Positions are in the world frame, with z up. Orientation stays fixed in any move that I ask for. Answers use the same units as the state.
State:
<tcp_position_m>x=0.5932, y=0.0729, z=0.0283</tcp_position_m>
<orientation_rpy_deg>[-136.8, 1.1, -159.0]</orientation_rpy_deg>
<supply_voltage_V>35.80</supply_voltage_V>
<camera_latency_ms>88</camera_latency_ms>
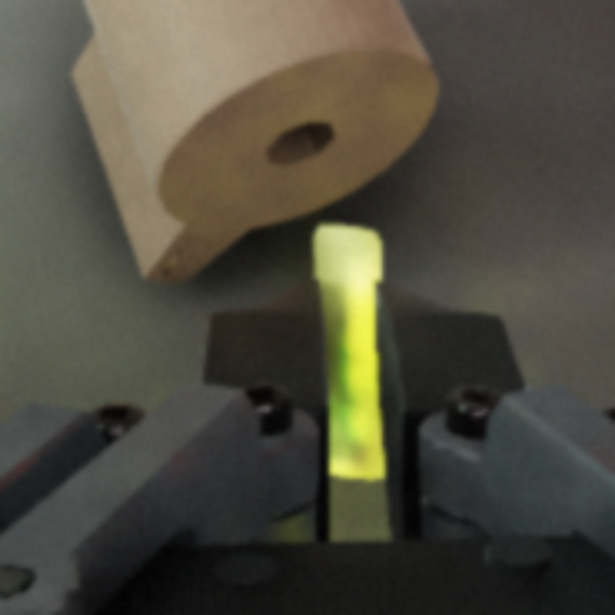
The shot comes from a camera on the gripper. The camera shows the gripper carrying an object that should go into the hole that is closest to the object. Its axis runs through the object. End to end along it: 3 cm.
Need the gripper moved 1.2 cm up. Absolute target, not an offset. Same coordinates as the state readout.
x=0.5932, y=0.0729, z=0.0403
